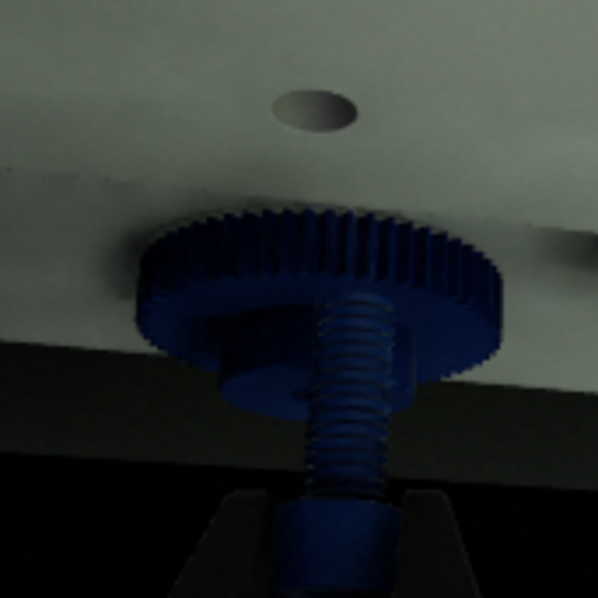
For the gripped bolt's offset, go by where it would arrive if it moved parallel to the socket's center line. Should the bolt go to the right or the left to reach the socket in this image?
The left

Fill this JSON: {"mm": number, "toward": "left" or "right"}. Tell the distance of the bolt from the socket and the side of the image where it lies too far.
{"mm": 5.1, "toward": "right"}

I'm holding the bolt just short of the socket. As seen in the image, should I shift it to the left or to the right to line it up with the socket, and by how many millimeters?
To the left, 5.1 mm

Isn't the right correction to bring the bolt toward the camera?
No
